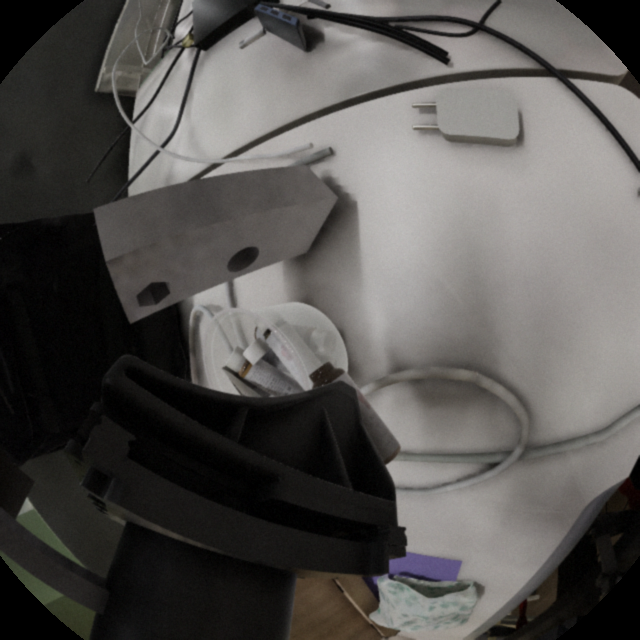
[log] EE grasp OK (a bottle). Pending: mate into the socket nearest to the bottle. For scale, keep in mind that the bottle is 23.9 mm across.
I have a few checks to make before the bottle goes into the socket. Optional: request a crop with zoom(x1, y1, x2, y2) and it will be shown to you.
zoom(100, 200, 460, 560)
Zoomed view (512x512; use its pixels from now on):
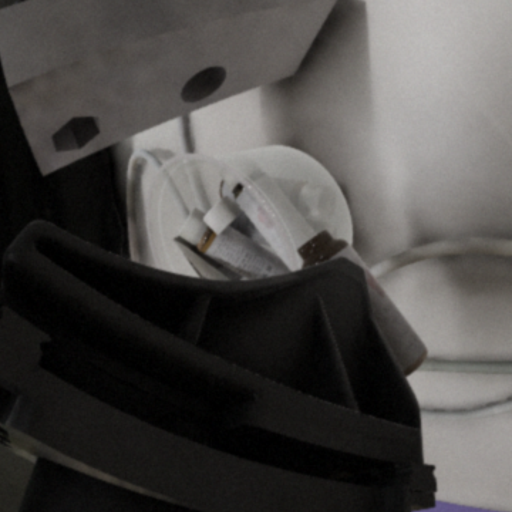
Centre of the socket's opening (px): (203, 84)
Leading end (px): (311, 239)
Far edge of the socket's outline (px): (210, 94)
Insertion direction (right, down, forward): [-0.58, -0.80, 0.17]
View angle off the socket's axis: 61 deg
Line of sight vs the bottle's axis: 87 deg
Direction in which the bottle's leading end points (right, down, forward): [-0.59, -0.79, 0.20]
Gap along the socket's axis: 87.2 mm
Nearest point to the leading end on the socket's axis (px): (311, 239)
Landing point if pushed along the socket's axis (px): (205, 86)

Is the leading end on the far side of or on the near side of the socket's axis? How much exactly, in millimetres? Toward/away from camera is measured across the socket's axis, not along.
2.7 mm to the far side

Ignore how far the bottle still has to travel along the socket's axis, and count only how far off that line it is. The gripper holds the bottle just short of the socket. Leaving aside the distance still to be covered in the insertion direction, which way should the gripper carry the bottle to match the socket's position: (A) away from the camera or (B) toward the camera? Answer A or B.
B

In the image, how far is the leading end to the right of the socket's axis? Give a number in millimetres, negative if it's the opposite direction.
+0.1

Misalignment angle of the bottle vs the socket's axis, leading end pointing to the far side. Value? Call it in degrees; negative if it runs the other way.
+2

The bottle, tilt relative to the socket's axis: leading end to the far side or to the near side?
Far side
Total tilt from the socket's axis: 2 deg
